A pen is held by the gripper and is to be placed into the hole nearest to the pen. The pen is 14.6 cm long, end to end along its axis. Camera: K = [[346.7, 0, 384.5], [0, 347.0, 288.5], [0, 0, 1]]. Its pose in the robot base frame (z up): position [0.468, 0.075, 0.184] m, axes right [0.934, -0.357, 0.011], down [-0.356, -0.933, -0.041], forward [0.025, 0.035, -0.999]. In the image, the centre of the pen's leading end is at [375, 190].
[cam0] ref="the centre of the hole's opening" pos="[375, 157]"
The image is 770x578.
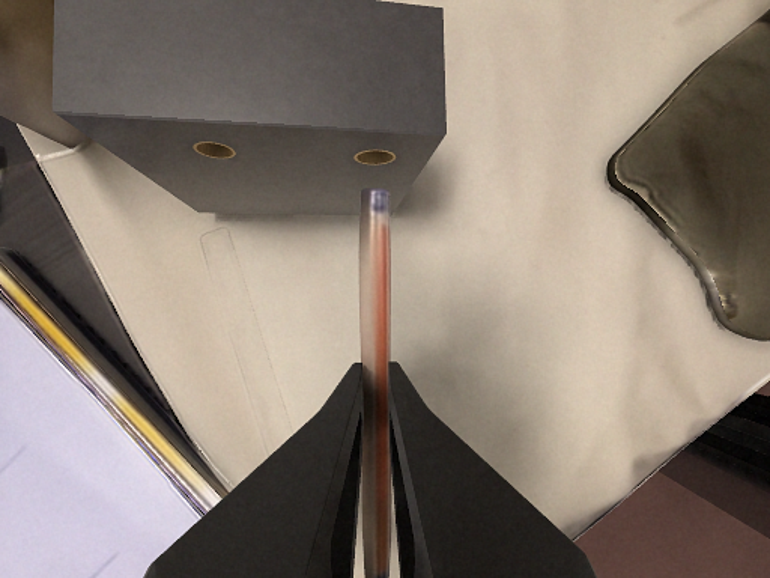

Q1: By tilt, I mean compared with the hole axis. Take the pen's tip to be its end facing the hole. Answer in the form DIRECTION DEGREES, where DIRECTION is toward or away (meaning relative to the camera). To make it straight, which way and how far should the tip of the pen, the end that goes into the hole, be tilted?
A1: away 5

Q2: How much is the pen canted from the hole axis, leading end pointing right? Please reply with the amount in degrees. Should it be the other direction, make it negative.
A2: 1

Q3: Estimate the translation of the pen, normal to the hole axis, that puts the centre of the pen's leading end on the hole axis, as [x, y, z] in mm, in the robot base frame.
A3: [0.2, -0.1, 0.6]

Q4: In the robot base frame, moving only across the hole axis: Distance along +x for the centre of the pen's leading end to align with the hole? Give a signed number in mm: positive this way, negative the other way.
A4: 0.2

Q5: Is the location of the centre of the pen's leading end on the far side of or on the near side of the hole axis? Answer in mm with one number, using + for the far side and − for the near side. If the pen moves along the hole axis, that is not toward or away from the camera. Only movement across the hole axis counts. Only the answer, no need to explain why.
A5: 0.6

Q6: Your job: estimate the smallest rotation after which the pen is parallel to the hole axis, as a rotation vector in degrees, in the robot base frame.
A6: [-5, 2, 1]

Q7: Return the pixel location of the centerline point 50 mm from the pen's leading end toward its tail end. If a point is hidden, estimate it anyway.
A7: [375, 346]

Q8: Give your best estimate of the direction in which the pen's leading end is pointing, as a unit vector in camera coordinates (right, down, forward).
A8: [0.00, -1.00, -0.05]

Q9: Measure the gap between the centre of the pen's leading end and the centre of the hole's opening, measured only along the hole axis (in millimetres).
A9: 10.5 mm

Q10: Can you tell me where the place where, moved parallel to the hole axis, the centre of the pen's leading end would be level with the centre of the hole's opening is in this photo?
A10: [374, 158]

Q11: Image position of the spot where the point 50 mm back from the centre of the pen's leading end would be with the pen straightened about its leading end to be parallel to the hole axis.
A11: [378, 348]
